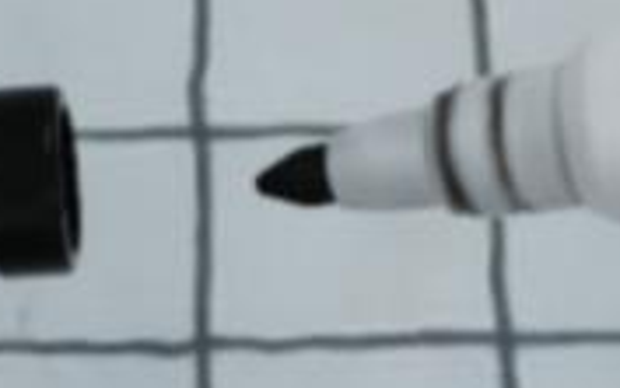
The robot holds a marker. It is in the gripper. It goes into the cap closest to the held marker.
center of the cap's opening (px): (69, 179)

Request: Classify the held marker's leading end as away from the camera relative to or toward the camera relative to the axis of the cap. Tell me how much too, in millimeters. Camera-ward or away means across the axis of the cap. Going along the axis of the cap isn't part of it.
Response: Can't tell exactly from this view: somewhere between 3.0 mm toward and 9.0 mm away. A closer look or another angle would help.
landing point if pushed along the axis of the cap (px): (80, 197)
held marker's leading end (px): (257, 185)

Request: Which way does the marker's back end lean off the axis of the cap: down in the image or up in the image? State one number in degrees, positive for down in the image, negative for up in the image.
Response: -5

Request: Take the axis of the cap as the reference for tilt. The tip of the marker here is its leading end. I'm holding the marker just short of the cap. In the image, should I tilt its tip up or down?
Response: Up
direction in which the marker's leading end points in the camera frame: [-0.90, 0.12, 0.43]

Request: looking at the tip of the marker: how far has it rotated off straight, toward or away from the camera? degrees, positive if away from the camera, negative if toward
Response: +24°

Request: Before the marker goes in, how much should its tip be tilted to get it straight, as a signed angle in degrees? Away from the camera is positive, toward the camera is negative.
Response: -24°
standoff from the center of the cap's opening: 15.8 mm
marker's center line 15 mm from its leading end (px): (417, 159)
